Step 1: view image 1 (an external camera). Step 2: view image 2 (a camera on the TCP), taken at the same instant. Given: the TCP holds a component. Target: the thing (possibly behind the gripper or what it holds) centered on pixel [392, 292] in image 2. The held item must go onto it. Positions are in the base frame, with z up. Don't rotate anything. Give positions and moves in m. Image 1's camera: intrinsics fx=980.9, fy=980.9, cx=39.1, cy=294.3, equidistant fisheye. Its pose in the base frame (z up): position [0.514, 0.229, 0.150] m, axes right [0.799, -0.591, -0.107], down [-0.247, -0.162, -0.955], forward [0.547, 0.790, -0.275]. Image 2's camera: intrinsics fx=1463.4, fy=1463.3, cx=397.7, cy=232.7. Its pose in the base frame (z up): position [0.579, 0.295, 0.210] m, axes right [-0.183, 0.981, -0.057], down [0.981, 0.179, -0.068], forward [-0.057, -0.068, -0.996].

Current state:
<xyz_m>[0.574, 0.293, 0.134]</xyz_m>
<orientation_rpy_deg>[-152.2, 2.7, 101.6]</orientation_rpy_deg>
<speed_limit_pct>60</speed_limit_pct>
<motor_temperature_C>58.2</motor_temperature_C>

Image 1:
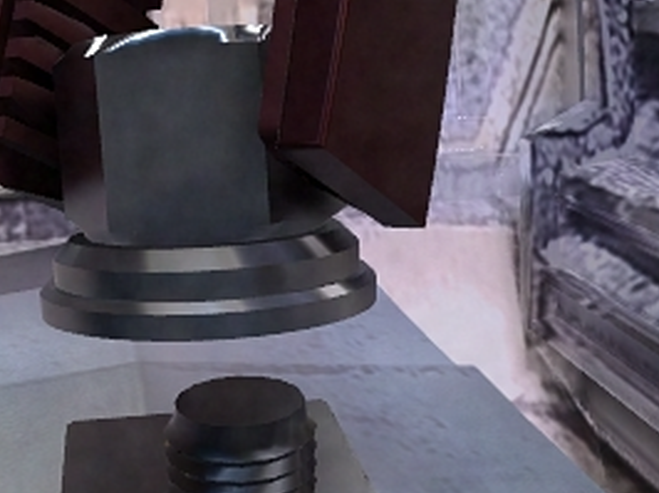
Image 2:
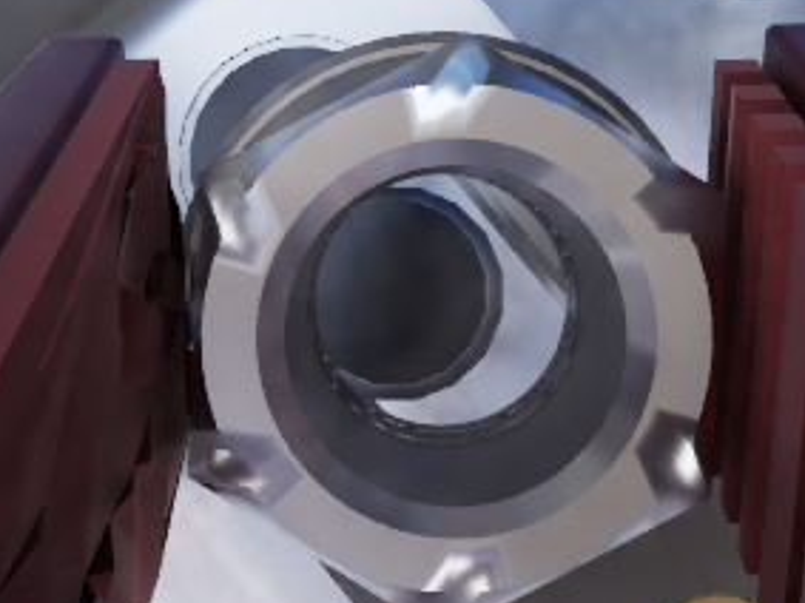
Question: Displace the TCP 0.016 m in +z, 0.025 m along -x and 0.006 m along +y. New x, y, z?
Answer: [0.549, 0.299, 0.150]
